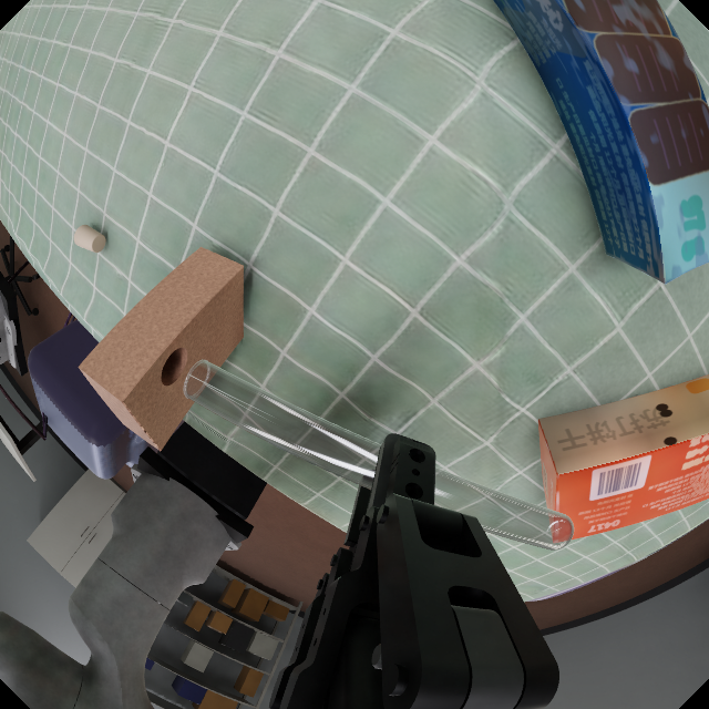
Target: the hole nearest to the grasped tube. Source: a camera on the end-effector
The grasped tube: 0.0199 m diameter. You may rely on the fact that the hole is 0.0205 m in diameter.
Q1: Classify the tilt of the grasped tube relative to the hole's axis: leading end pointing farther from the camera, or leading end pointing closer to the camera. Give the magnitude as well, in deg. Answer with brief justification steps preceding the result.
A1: If it were straight, the grasped tube would be seen about 66° from end-on
It's seen about 63° from end-on
Its tail end leans 66 - 63 = 3° closer to the camera, so its leading end points farther from the camera
Final answer: 3° farther

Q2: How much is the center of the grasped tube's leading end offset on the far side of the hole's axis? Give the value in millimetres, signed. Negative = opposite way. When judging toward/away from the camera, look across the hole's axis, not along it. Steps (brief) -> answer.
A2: Leading end at (196, 378), hole at (174, 366)
Gap along the axis ≈ 13.8 mm
Pushed straight in, it lands at (173, 365)
Its miss has a component of 1.5 px closer to the camera
Scale that way ≈ 0.96 px/mm
Offset = 1.5 / 0.96 = 1.6 mm
Final answer: -1.6

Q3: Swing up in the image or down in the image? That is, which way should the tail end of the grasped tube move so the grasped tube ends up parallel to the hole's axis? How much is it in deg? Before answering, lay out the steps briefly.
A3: Leading end at (196, 378)
50 mm back along its center line: (290, 428)
If it were straight, that would be at (290, 430)
The difference has a component of 2.0 px up in the image
At about 2.3 px/mm, that's 2.0 / 2.3 = 0.9 mm
Its tail end leans asin(0.9 / 50) = 1° that way, so its leading end points down in the image
Final answer: 1° down
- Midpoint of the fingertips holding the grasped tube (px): (394, 475)
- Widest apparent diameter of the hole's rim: 42 px
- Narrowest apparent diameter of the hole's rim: 19 px
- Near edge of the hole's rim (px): (165, 361)
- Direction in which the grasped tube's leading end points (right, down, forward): [-0.91, -0.40, 0.08]
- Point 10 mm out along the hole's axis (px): (190, 376)
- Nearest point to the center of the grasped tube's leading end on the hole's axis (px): (196, 380)
